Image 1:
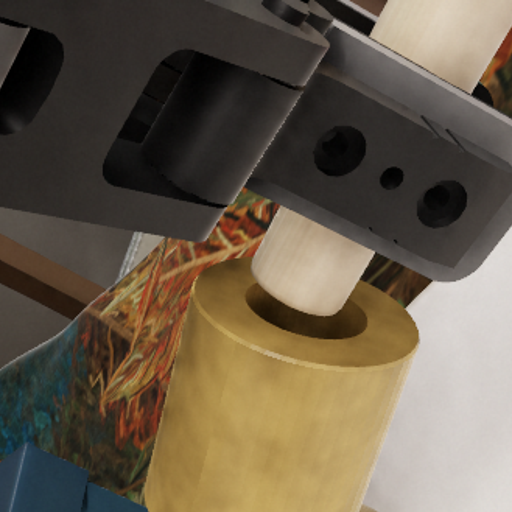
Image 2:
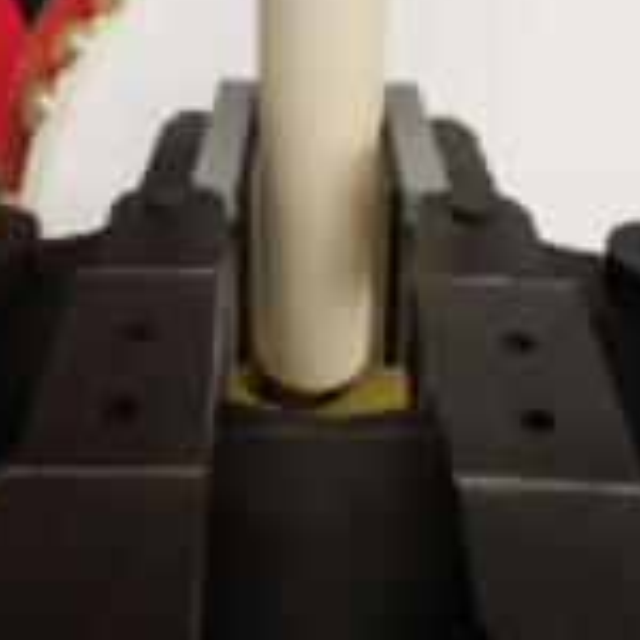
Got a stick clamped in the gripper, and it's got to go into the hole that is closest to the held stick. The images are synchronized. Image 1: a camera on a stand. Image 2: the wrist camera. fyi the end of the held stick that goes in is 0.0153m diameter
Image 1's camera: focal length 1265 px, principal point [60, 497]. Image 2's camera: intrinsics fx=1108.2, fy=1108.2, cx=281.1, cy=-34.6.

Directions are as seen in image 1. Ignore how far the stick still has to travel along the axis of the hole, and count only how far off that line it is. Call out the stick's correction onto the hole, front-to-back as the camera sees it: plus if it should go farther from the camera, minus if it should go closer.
+3.1 mm
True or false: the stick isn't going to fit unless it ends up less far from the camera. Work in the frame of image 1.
False
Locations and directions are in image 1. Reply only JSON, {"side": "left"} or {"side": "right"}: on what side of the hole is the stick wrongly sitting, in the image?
{"side": "left"}
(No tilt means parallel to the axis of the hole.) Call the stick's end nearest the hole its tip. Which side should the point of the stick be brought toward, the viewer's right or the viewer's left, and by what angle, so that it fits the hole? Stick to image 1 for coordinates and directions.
The viewer's right, 13°
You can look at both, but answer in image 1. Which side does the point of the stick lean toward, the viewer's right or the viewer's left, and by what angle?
The viewer's left, 13°
